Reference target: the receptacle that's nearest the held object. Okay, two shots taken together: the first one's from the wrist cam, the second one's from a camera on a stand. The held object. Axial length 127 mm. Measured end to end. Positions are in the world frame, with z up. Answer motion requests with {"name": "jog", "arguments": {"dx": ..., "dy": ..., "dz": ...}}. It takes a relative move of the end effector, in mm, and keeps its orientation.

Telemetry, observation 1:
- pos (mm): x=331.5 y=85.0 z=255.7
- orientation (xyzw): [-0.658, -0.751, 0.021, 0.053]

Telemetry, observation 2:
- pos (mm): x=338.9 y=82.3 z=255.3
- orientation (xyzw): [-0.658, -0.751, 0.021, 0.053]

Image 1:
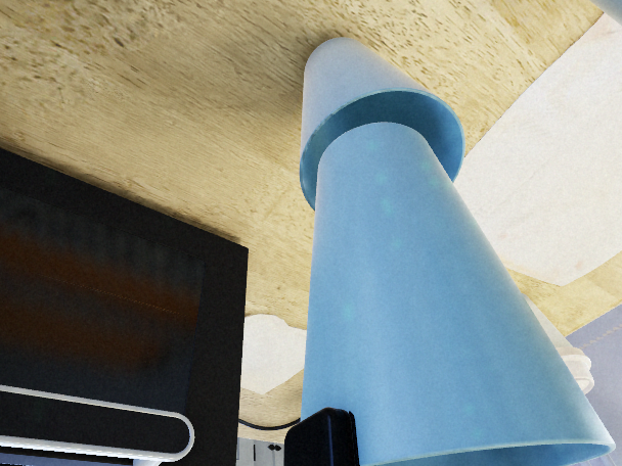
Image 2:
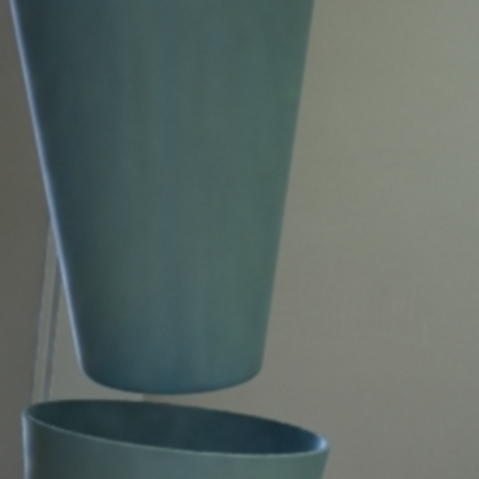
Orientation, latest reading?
[-0.658, -0.751, 0.021, 0.053]
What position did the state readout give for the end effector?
x=338.9 y=82.3 z=255.3
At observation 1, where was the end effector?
x=331.5 y=85.0 z=255.7
